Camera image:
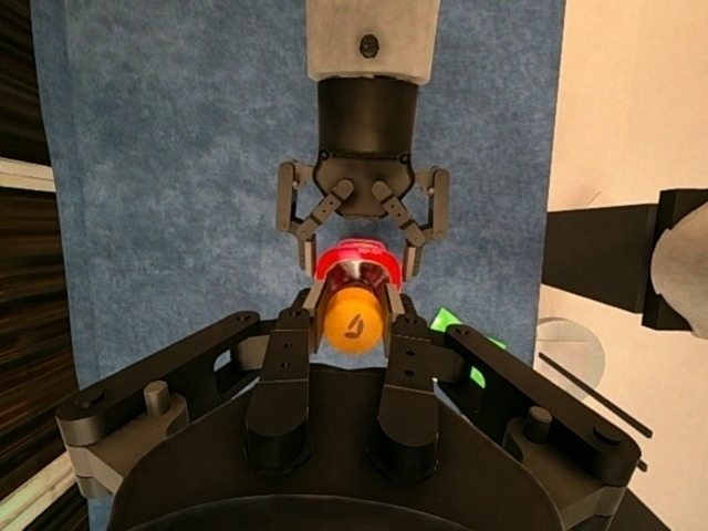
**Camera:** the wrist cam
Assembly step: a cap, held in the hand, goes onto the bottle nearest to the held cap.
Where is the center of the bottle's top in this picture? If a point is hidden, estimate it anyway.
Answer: [355, 307]
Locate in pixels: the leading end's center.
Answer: [354, 313]
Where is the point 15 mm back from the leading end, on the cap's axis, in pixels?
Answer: [353, 325]
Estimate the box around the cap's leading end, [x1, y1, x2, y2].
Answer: [326, 287, 381, 337]
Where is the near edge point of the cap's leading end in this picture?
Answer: [357, 287]
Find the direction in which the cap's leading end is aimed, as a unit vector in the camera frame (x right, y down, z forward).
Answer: [0.02, -0.27, 0.96]
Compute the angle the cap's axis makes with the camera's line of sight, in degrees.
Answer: 25 degrees
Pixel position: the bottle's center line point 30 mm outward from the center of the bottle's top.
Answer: [353, 325]
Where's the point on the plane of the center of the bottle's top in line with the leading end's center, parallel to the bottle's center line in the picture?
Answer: [354, 310]
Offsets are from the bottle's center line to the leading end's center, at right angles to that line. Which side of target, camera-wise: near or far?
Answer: Far.
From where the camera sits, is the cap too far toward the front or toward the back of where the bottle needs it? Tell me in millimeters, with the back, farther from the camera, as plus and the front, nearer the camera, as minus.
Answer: +2.0 mm
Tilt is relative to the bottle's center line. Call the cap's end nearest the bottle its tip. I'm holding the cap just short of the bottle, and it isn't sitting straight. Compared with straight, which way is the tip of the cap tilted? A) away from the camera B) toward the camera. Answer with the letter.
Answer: B
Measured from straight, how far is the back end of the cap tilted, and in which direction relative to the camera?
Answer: 8°, away from the camera
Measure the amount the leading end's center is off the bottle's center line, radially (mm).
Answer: 2.0 mm
